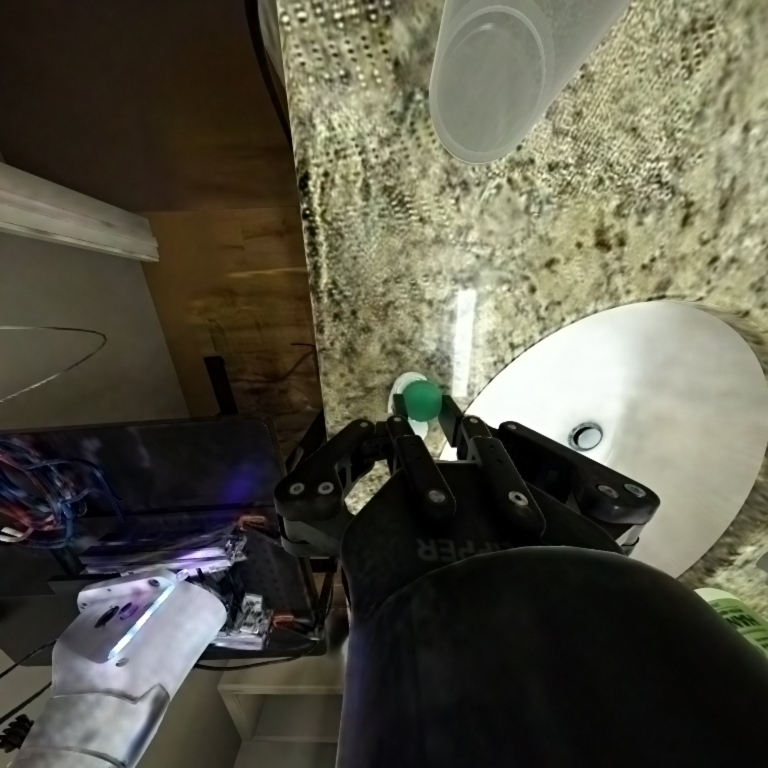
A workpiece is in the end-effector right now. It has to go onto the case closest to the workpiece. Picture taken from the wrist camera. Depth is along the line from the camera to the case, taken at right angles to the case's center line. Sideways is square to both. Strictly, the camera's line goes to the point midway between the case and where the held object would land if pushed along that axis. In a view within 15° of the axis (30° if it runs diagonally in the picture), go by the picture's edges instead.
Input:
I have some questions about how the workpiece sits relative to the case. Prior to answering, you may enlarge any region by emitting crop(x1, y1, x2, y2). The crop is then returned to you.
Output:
crop(360, 340, 460, 440)
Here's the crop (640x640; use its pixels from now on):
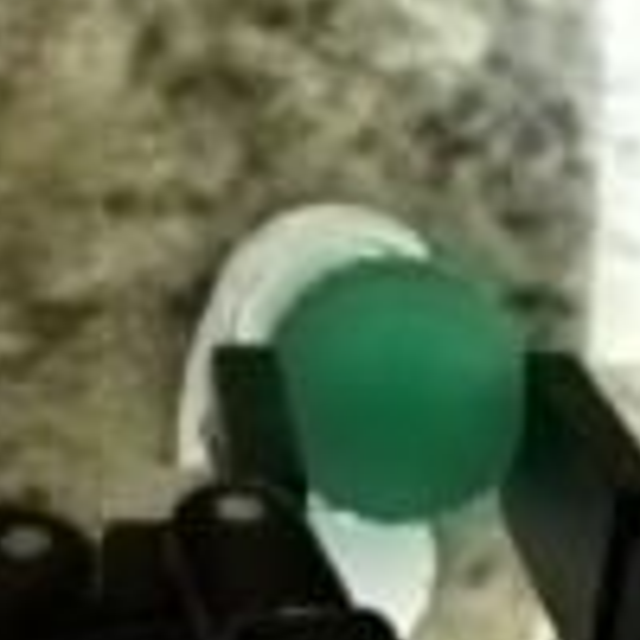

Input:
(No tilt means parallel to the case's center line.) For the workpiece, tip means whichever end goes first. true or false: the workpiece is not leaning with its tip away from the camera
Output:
false

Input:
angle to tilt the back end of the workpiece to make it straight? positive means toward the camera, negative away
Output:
-6°

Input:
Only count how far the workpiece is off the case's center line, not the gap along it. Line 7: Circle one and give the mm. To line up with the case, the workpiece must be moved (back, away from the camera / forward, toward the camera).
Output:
Forward, toward the camera, 5 mm

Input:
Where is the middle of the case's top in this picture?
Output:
(336, 340)

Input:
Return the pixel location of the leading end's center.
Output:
(389, 383)

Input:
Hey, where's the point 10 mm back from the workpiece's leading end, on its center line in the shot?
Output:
(399, 407)

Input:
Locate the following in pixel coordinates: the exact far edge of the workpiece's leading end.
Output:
(430, 502)

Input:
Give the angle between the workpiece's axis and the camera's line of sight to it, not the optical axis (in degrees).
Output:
17°

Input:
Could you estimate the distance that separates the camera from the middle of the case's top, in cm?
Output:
17.8 cm

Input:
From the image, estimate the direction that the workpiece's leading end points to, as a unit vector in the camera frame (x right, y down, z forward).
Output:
[0.04, -0.21, 0.98]

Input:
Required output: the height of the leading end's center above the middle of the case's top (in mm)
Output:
6 mm

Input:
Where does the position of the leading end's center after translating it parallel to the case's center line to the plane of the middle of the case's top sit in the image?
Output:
(382, 365)

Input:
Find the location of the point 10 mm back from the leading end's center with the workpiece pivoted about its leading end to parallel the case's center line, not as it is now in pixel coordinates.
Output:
(401, 416)

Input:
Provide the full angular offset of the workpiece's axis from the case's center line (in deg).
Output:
6°
